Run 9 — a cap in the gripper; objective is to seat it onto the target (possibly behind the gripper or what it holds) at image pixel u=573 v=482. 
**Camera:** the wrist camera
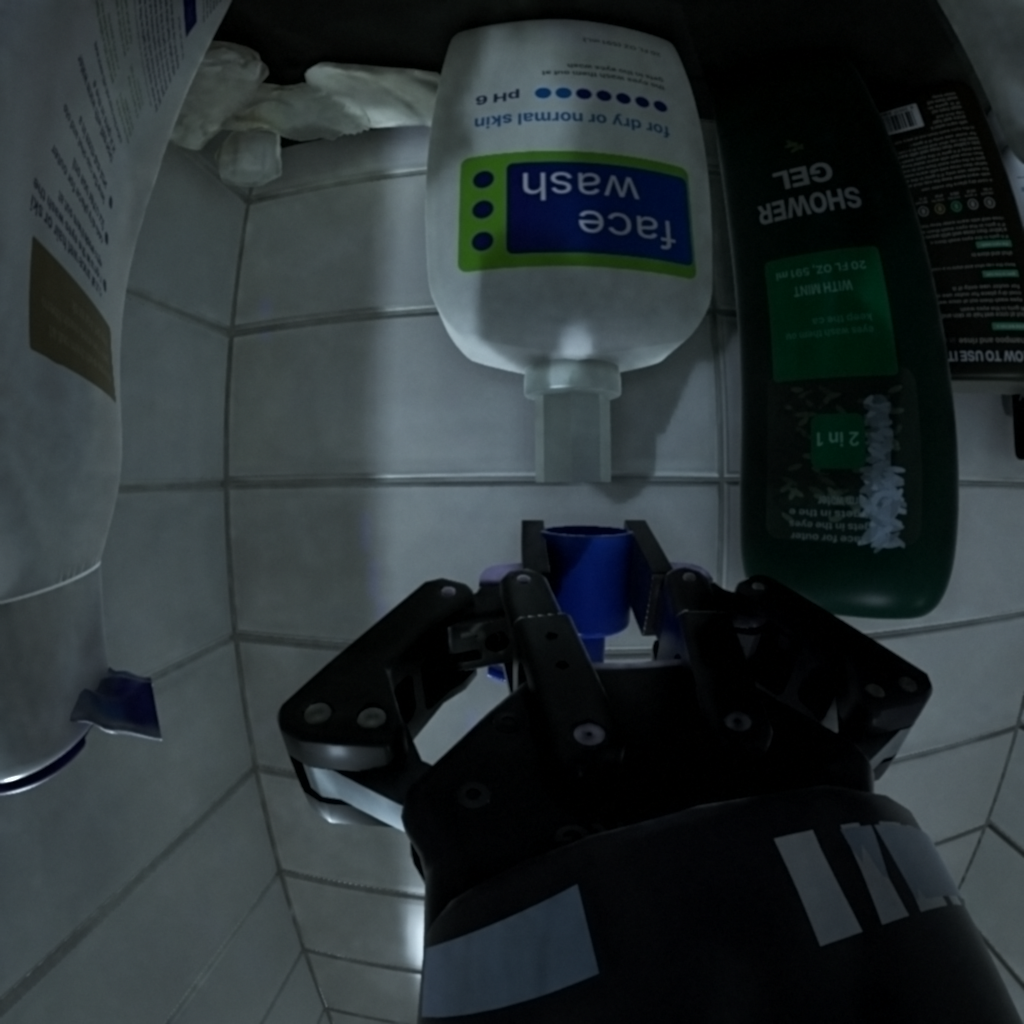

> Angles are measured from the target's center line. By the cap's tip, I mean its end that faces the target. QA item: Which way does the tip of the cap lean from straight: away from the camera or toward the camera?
The tip leans 1.6° toward the camera.
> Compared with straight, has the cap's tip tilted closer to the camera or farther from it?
Closer to the camera.
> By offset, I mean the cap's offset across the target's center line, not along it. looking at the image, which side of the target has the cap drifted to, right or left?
right
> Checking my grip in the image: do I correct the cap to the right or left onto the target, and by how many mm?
Left, 4.3 mm
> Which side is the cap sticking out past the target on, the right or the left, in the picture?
right
